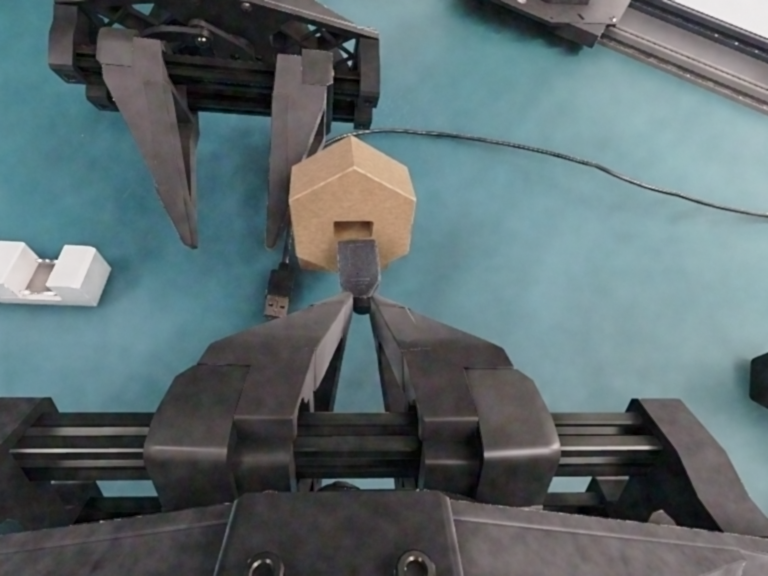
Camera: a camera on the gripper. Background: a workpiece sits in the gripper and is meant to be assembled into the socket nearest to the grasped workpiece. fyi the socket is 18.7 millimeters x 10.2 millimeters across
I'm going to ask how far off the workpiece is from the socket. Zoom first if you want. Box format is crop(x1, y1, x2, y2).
crop(270, 170, 430, 330)
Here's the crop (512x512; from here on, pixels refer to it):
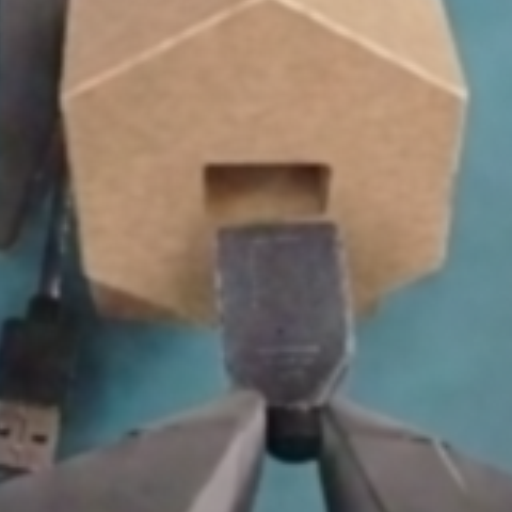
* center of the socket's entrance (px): (266, 190)
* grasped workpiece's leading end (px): (277, 241)
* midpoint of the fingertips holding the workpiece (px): (292, 421)
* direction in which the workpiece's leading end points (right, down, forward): [-0.10, -0.82, 0.56]
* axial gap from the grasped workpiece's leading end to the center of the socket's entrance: 8.3 mm
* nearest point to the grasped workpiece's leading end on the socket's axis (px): (270, 227)
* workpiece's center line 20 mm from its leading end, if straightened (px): (286, 340)
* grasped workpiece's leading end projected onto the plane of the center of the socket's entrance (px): (273, 204)
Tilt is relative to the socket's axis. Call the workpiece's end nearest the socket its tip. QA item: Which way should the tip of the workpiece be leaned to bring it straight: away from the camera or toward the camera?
The tip should be leaned 9° away from the camera.
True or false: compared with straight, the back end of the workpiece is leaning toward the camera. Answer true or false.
false
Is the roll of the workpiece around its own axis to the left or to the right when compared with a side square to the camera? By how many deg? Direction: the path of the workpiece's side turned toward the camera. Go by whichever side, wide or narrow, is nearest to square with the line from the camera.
3° right
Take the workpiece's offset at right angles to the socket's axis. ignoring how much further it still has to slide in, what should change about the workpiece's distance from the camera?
make it closer
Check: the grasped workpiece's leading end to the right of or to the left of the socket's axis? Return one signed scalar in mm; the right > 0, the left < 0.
0.8
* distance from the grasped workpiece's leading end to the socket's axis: 2.8 mm
